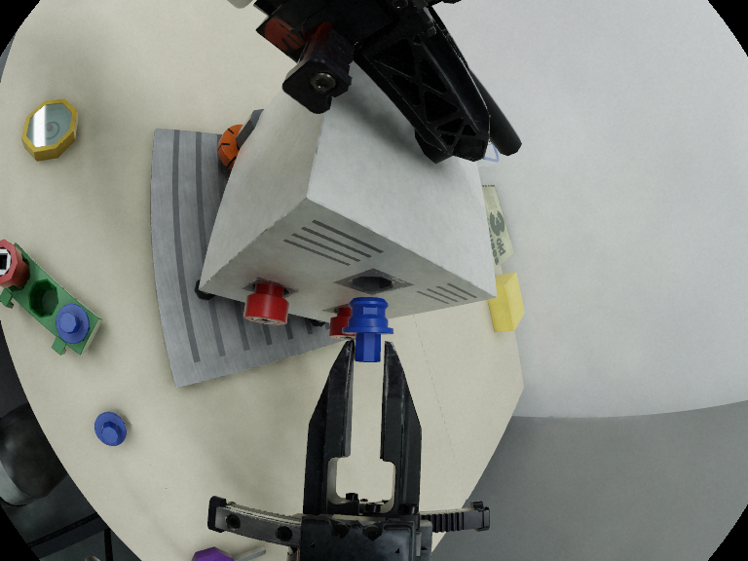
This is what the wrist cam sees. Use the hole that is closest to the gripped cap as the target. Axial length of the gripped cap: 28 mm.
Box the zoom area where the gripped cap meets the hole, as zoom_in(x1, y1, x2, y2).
zoom_in(280, 240, 440, 400)
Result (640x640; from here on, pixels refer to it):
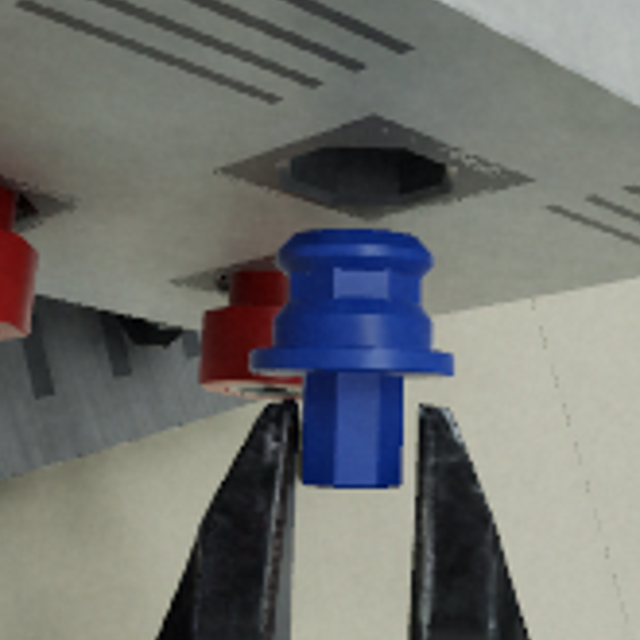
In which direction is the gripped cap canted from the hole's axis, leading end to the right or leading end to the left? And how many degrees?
1° left
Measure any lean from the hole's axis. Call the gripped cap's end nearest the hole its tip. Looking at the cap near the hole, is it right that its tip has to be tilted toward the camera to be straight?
No
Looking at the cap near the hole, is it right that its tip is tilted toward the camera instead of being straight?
Yes
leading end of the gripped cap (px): (354, 238)
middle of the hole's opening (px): (365, 175)
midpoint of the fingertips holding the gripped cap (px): (350, 407)
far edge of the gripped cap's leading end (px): (354, 249)
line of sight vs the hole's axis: 71°
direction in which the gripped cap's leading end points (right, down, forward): [0.02, -0.98, 0.21]
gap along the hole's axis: 8.3 mm
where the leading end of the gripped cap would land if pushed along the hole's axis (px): (357, 169)
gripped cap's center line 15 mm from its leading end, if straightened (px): (349, 368)
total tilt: 8°
